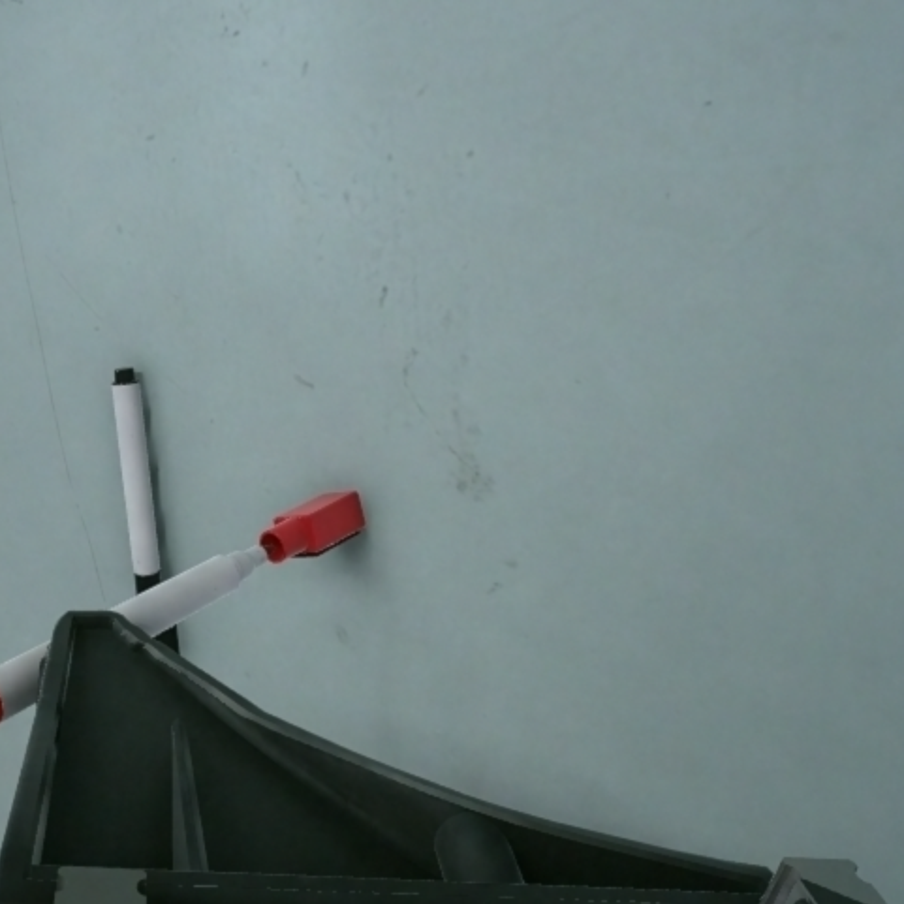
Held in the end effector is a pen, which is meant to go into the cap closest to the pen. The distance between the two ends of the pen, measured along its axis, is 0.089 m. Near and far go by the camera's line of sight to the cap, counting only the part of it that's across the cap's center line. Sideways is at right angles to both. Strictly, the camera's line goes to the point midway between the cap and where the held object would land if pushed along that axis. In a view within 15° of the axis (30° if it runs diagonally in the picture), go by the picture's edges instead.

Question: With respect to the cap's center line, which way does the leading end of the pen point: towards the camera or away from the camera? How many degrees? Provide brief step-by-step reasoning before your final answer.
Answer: If it were straight, the pen would be seen about 44° from end-on
It's seen about 44° from end-on
Its back end leans 44 - 44 = 0°
Final answer: 0°

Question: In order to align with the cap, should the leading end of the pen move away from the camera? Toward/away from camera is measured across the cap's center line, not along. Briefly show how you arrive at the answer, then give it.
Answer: Leading end at (272, 547), cap at (272, 547)
Gap along the axis ≈ 9.9 mm
Pushed straight in, it lands at (296, 535)
Its miss has a component of 27.3 px towards the camera
Scale that way ≈ 2.8 px/mm
Offset = 27.3 / 2.8 = 9.8 mm
Final answer: Yes
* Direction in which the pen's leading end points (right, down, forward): [0.63, -0.22, 0.75]
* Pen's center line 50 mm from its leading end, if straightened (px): (123, 626)
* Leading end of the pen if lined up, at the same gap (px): (248, 559)
